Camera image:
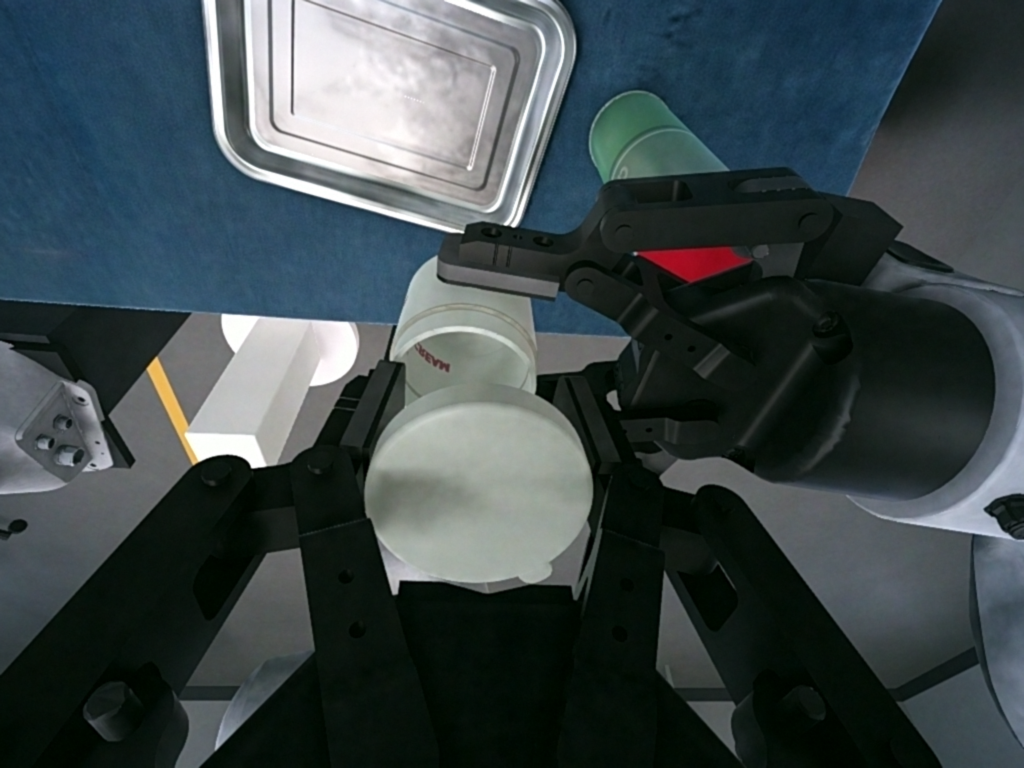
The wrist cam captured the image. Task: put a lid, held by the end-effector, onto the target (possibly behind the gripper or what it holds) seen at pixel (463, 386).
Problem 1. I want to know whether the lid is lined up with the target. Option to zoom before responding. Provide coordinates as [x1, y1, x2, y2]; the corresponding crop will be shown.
[260, 210, 670, 620]
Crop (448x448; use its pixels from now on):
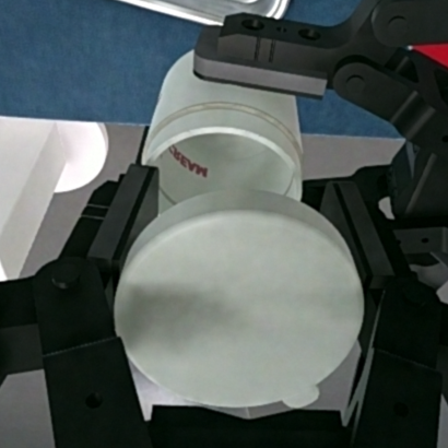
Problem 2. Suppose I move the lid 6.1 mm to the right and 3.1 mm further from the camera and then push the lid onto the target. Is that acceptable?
Not yet. That move goes the wrong way. Swing the lid's rear end 15.0° further from the camera, pivoting on its leading end. Shift the lid 6.1 mm to the left and 3.1 mm further from the camera. Then slide it straight on.
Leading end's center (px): (240, 291)
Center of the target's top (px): (222, 192)
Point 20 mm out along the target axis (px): (217, 246)
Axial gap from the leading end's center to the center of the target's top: 36.2 mm
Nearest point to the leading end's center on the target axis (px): (213, 298)
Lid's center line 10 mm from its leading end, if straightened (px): (239, 328)
